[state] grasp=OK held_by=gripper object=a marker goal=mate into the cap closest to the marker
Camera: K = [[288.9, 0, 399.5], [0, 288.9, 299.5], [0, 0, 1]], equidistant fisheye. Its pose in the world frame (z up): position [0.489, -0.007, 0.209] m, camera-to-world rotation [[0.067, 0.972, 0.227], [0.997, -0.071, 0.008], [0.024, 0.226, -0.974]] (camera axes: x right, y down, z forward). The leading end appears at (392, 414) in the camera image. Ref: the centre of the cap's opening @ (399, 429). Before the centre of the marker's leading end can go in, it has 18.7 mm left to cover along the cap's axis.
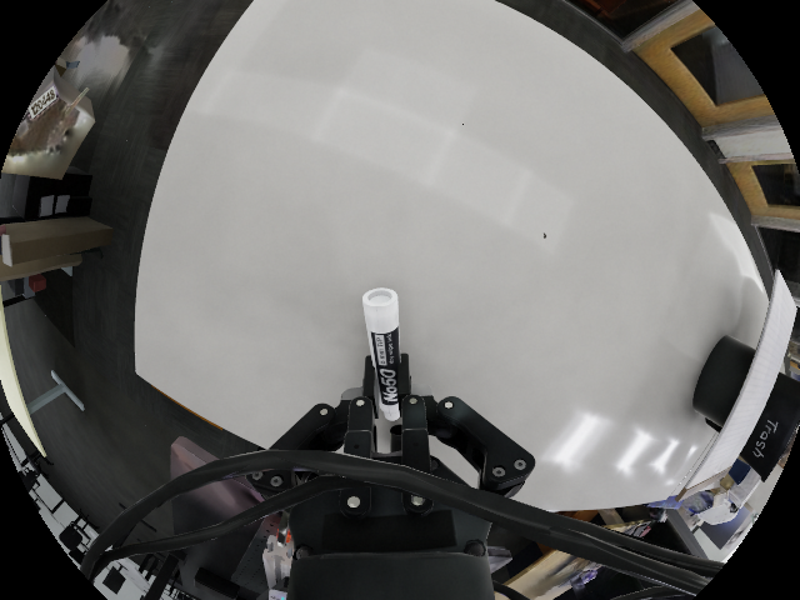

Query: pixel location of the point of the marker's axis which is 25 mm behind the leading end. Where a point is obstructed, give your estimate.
(390, 394)
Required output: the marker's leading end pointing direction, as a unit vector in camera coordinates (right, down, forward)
[0.05, 0.84, 0.54]
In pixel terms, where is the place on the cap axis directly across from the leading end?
(397, 411)
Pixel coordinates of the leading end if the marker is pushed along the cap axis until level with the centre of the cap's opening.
(394, 432)
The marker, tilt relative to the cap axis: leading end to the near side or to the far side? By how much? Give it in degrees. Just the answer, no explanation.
Far side, 19°
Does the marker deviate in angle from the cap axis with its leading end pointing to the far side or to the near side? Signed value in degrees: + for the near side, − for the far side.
-19
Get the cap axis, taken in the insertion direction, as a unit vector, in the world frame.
[1.00, 0.00, -0.01]
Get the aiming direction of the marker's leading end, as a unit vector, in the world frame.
[0.94, -0.01, -0.34]
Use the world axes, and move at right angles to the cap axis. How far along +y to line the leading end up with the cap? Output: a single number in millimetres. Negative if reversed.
4.2
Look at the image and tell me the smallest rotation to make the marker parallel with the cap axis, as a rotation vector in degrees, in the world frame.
[0, -19, 1]
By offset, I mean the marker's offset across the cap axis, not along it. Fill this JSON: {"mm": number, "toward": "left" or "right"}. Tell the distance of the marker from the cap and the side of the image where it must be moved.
{"mm": 4.3, "toward": "right"}
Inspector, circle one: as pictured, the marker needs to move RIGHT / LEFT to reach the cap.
Right
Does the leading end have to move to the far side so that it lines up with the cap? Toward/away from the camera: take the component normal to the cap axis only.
Yes
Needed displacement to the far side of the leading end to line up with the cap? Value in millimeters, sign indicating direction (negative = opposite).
3.1
